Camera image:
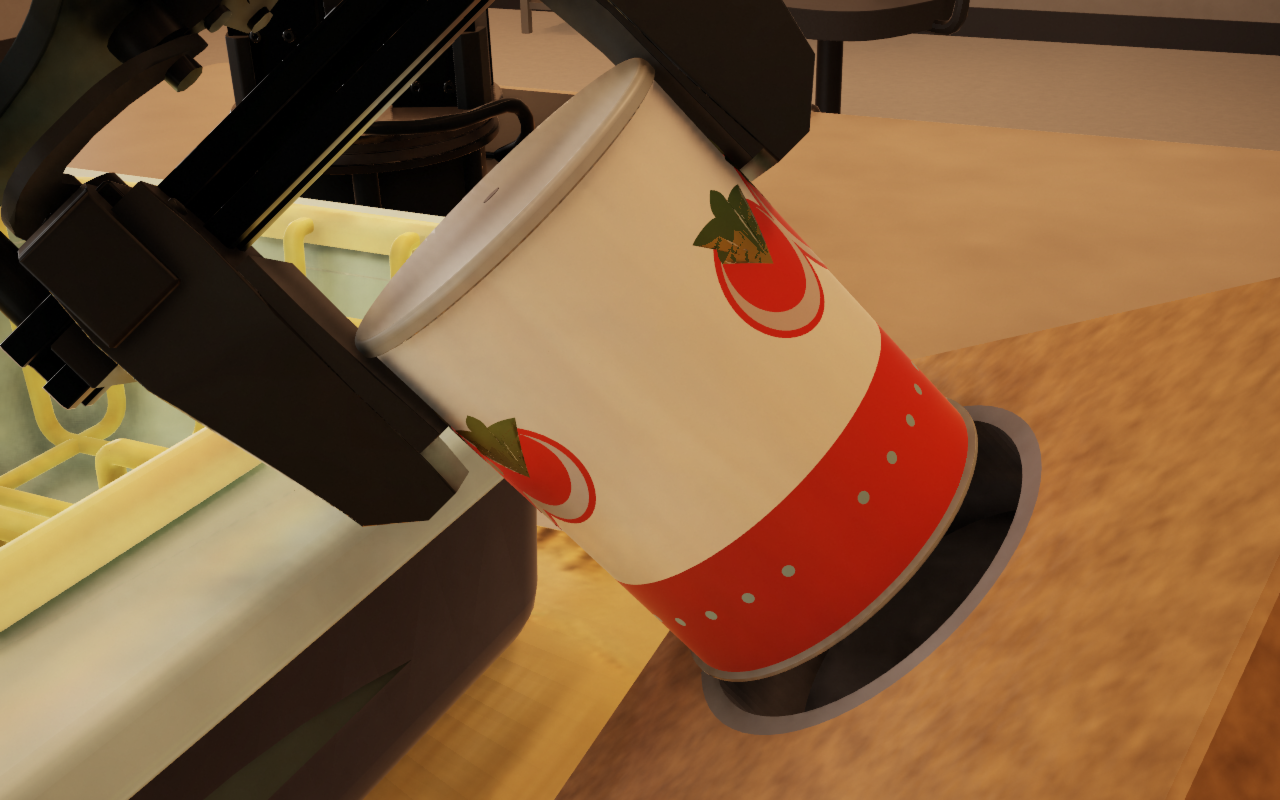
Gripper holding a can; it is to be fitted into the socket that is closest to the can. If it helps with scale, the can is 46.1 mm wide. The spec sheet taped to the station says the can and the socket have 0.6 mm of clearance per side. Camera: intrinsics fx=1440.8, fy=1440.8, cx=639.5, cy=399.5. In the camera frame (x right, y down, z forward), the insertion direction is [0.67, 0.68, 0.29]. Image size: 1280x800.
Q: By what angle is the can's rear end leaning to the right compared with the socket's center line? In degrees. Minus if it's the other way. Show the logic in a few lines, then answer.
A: Leading end at (827, 533)
50 mm back along its center line: (549, 254)
If it were straight, that would be at (553, 251)
The difference has a component of 4.5 px to the left
At about 8.66 px/mm, that's 4.5 / 8.66 = 0.5 mm
Its rear end leans asin(0.5 / 50) = 1° that way, so its leading end points to the right
Final answer: -1
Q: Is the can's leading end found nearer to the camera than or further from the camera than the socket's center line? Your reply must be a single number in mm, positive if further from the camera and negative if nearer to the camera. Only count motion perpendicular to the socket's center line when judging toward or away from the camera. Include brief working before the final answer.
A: Leading end at (827, 533), socket at (860, 560)
Gap along the axis ≈ 4.0 mm
Pushed straight in, it lands at (847, 554)
Its miss has a component of 13.8 px further from the camera
Scale that way ≈ 3.73 px/mm
Offset = 13.8 / 3.73 = 3.7 mm
Final answer: +3.7
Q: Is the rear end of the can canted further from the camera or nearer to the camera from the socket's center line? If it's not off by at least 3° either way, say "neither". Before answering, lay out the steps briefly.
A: Leading end at (827, 533)
50 mm back along its center line: (549, 254)
If it were straight, that would be at (553, 251)
The difference has a component of 0.2 px further from the camera
At about 1.57 px/mm, that's 0.2 / 1.57 = 0.1 mm
Its rear end leans asin(0.1 / 50) = 0° that way
Final answer: neither
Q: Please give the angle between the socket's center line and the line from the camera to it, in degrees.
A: 62
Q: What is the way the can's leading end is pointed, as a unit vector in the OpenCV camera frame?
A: [0.68, 0.67, 0.29]
